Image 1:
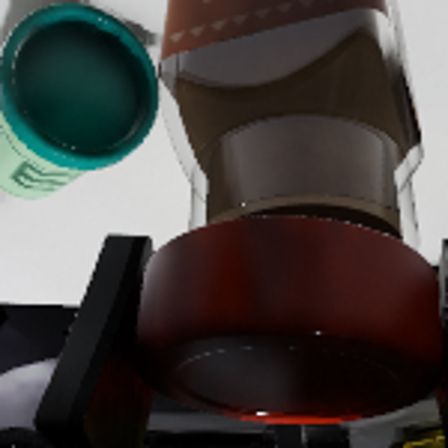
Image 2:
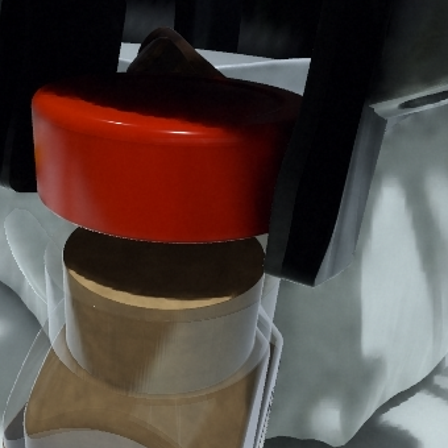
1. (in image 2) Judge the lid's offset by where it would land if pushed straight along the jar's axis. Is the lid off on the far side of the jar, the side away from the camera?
Yes
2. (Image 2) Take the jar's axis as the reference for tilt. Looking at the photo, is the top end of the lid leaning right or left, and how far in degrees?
Left, 2°
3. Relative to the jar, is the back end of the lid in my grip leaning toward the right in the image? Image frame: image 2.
No
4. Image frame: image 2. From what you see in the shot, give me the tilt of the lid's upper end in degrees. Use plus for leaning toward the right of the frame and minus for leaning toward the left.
-2°
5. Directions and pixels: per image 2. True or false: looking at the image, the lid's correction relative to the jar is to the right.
False
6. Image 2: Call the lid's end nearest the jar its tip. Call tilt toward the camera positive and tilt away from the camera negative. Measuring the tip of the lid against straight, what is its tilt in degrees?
+4°
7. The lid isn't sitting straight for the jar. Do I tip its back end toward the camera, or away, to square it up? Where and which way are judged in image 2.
Toward
